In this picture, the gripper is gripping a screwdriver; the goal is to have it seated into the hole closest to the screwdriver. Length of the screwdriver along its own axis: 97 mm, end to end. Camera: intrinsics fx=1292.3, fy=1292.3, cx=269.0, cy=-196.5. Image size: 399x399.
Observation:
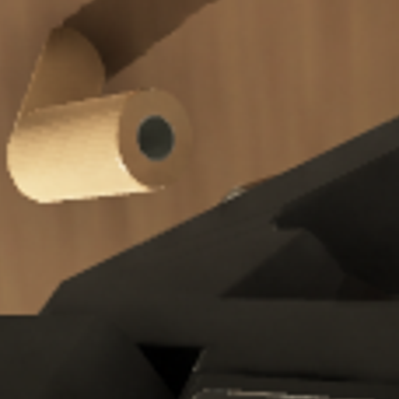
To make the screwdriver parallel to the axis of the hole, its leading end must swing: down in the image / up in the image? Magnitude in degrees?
Hard to tell from this view: somewhere between 31 degrees up and 2 degrees down. I'd look again from closer, or from another side.

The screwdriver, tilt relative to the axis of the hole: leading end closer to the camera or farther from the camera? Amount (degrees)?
Can't tell exactly from this view: somewhere between 33 degrees closer and 0 degrees. A closer look or another angle would help.

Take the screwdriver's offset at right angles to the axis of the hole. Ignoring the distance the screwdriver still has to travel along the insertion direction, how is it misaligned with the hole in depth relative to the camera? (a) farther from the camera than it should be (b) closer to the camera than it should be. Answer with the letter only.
a

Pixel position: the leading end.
[220, 209]

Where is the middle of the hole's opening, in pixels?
[155, 138]

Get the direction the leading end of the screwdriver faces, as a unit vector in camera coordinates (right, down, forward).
[-0.76, 0.34, 0.56]

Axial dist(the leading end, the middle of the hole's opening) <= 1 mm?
yes

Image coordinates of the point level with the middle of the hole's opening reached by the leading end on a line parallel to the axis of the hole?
[216, 209]
